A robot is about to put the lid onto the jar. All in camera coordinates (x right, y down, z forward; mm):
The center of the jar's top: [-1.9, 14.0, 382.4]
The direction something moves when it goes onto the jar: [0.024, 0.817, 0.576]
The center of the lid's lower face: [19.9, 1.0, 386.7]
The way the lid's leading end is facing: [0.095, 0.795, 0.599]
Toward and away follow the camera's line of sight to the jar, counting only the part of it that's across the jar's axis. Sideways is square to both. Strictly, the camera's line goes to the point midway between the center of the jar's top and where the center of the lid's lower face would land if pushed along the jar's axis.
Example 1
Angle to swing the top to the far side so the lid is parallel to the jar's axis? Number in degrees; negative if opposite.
1.9

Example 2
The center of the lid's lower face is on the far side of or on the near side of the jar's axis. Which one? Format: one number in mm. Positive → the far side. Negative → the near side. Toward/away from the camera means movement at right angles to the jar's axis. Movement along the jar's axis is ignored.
11

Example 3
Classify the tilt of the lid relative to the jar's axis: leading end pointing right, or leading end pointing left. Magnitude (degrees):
right, 4.1°

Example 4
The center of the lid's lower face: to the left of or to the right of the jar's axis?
right
